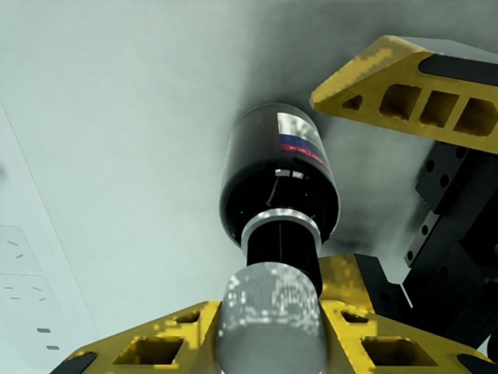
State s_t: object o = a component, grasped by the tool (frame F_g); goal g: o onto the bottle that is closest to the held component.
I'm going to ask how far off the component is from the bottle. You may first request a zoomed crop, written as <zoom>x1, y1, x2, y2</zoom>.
<zoom>200, 194, 380, 374</zoom>
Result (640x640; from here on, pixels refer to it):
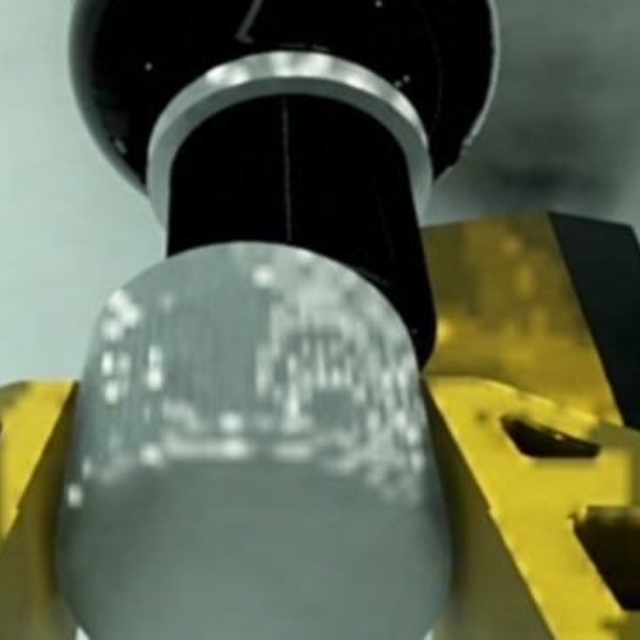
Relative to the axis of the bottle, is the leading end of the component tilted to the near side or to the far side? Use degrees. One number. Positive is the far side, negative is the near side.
10
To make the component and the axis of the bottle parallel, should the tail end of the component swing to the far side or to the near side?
Far side
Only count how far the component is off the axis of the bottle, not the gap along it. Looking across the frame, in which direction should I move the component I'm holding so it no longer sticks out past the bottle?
To the right.
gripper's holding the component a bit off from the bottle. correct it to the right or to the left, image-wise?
to the right
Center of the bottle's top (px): (298, 336)
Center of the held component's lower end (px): (247, 376)
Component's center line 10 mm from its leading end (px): (249, 473)
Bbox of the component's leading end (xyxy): [82, 241, 414, 497]
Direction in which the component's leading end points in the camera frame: [0.04, -0.41, 0.91]
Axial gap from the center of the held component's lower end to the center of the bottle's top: 3.7 mm
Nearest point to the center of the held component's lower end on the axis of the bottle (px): (301, 372)
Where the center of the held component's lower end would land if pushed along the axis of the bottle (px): (247, 340)
